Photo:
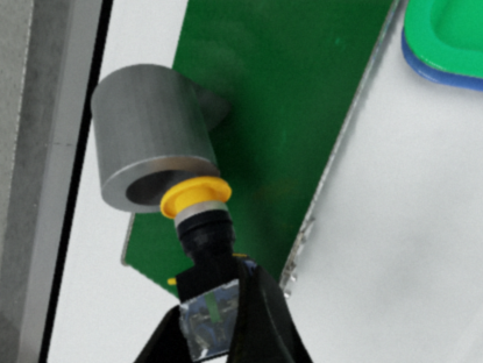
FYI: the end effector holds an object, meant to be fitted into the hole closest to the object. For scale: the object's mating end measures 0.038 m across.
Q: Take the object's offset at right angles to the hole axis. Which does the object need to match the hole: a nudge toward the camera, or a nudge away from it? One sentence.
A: It needs a nudge toward the camera.
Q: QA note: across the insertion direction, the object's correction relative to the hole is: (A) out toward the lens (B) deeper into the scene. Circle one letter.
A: A
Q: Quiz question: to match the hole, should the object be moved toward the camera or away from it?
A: Toward it
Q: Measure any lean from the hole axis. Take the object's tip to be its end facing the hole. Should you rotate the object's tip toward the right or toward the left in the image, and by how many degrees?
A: Toward the right, 1.7°
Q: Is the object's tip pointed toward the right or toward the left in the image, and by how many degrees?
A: Toward the left, 1.7°
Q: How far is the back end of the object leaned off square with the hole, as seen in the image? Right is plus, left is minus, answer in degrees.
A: 1.7°
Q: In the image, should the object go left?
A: Yes
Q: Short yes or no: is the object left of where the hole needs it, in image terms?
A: No
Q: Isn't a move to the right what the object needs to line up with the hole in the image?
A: No
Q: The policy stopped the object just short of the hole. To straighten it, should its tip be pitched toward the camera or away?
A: Its tip should be pitched toward the camera.
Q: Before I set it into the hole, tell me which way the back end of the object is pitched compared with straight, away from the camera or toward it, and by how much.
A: Toward the camera by 4.8°
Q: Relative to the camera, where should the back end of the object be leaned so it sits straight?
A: Away from the camera
